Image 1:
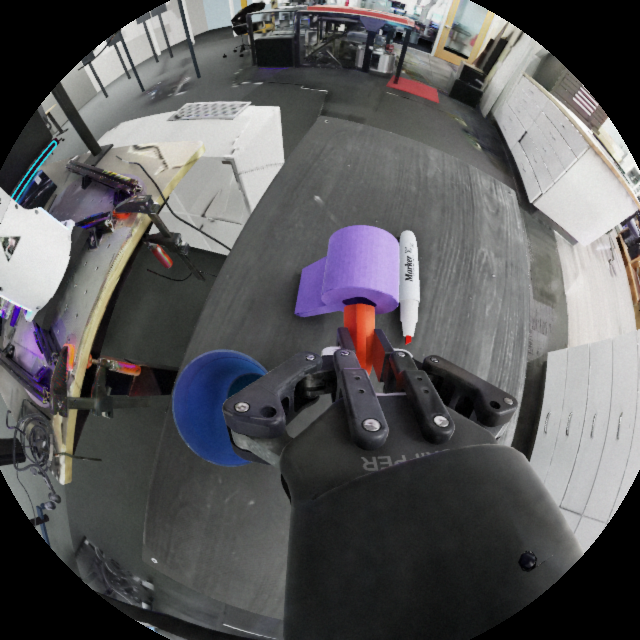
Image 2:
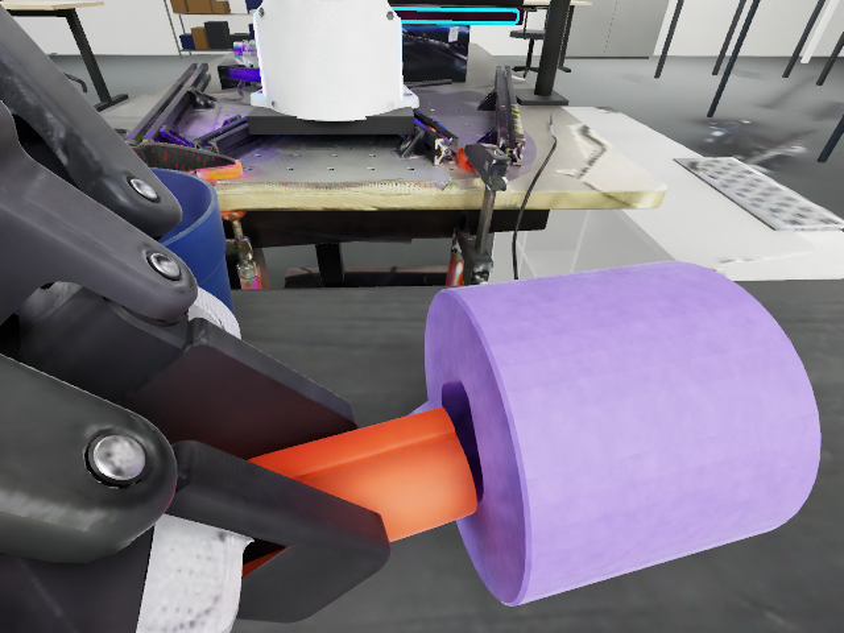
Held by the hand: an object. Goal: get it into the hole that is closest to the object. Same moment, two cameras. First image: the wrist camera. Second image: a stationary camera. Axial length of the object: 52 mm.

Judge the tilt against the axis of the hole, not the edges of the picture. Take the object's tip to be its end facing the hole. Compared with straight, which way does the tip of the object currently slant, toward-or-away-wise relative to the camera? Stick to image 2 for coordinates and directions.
Away from the camera

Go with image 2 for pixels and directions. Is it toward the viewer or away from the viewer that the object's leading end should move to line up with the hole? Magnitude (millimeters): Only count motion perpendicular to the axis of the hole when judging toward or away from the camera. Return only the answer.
toward, 3.4 mm

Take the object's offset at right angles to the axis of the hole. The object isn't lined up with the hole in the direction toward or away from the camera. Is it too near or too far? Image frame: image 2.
Too far
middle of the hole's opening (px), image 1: (359, 303)
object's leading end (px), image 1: (359, 307)
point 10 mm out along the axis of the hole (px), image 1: (358, 316)
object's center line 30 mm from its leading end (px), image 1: (359, 347)
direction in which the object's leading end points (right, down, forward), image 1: [0.04, -0.96, 0.26]
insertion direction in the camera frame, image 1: [0.14, -0.96, 0.25]
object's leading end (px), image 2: (452, 454)
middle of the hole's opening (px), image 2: (459, 434)
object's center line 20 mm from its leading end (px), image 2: (351, 485)
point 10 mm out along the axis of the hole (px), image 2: (409, 444)
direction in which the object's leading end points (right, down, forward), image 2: [0.94, -0.19, 0.28]
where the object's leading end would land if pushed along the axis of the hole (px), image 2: (459, 453)
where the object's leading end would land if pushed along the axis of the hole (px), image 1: (359, 305)

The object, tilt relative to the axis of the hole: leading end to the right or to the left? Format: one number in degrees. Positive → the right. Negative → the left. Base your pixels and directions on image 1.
-6

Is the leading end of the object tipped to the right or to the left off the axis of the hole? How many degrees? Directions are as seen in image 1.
left, 6°
